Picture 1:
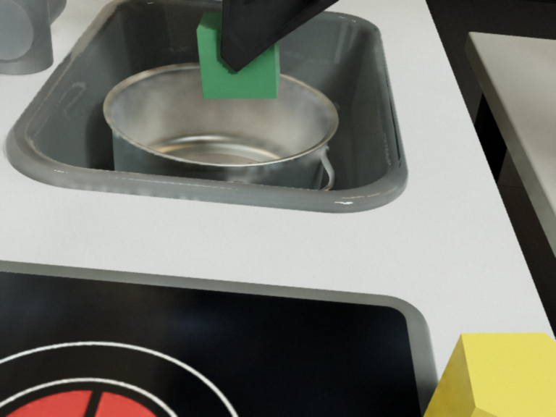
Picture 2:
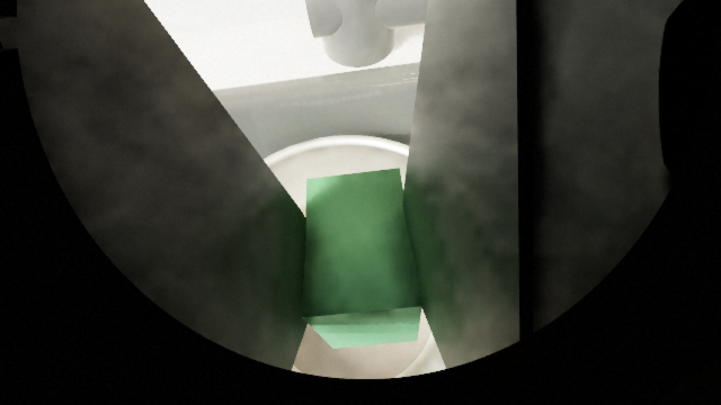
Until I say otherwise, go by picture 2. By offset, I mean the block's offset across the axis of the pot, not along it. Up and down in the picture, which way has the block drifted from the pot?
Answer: Down
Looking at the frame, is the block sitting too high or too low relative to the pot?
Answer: Too low
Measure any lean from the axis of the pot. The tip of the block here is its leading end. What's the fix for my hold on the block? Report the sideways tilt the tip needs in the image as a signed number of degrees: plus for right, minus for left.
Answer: -2°
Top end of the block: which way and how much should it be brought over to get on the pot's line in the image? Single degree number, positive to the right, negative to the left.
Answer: 2°
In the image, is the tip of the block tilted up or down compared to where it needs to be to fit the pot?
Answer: down
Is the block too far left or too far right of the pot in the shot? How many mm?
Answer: Right, 12 mm
